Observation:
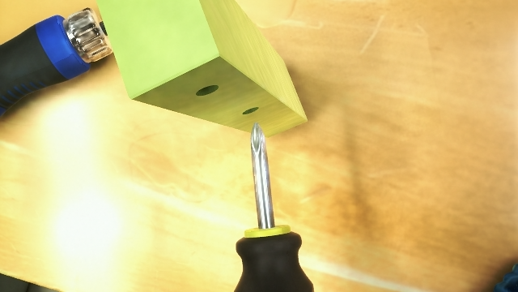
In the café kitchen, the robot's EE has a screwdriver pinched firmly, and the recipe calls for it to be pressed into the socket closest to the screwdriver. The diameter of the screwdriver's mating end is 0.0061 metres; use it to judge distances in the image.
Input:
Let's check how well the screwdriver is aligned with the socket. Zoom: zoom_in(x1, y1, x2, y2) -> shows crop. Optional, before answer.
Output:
zoom_in(190, 80, 320, 210)
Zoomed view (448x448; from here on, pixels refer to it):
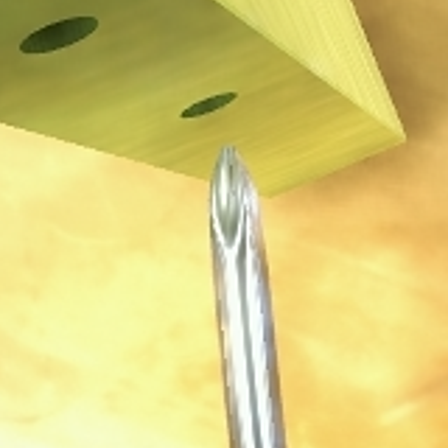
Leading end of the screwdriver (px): (228, 147)
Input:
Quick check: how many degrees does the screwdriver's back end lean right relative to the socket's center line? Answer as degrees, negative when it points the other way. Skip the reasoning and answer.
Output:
-15
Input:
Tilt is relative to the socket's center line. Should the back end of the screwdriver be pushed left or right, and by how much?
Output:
Right, 15°
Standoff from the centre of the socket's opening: 6 mm
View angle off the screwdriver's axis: 79°
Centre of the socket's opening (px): (208, 105)
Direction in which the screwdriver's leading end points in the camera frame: [-0.10, -0.99, 0.14]
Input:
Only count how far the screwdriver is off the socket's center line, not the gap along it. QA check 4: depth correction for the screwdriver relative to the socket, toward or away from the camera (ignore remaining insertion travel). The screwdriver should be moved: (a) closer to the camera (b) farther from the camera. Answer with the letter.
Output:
b
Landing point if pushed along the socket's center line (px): (208, 95)
